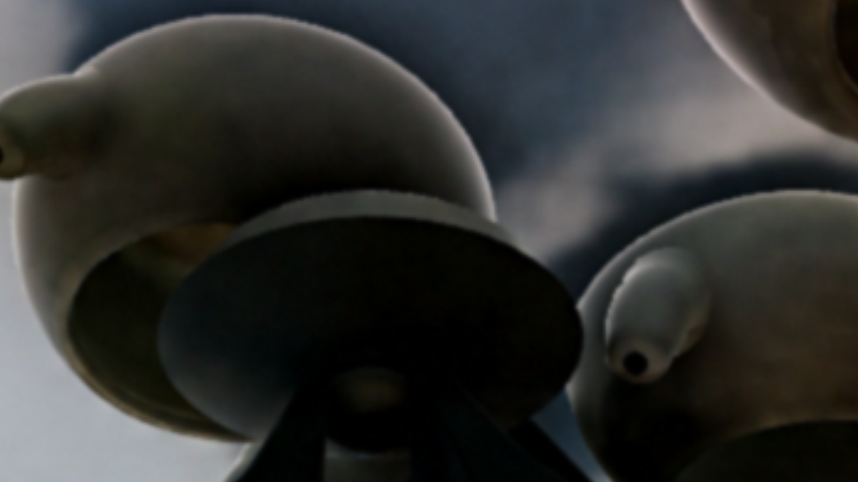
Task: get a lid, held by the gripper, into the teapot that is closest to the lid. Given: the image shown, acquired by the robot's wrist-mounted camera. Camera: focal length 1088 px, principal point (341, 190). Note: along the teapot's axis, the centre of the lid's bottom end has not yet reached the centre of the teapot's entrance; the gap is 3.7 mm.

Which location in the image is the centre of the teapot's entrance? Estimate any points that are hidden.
(238, 342)
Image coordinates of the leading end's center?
(369, 306)
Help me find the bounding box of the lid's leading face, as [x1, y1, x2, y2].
[194, 188, 545, 399]
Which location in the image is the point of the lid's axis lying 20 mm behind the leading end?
(370, 429)
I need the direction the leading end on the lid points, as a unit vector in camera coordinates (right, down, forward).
[0.01, -0.74, 0.68]
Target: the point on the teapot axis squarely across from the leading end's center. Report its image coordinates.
(235, 362)
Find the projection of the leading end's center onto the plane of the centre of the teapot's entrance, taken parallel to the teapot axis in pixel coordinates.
(370, 286)
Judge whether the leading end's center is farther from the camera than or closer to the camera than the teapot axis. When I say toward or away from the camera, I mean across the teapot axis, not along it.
Closer
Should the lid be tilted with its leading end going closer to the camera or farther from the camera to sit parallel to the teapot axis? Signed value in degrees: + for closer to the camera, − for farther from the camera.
-3
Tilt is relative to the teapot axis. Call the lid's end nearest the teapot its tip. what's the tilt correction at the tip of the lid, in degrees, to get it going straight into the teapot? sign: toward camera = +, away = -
-3°
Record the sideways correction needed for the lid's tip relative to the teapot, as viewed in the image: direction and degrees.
Right, 3°
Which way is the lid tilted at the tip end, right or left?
Left
